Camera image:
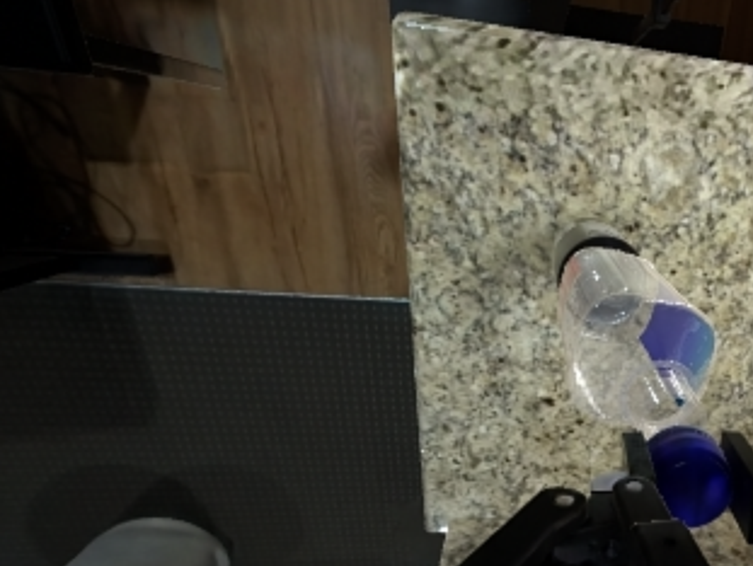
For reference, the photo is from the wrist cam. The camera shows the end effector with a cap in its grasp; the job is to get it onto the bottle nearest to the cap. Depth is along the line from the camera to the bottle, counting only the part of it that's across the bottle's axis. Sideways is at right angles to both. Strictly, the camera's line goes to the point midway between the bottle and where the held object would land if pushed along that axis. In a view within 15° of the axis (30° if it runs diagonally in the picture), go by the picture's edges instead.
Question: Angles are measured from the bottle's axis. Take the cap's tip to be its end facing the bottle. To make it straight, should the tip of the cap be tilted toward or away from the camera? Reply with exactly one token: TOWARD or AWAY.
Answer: TOWARD

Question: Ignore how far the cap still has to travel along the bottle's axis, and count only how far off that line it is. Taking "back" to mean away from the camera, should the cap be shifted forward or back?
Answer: forward

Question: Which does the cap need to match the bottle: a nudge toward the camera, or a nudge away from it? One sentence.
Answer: It needs a nudge toward the camera.
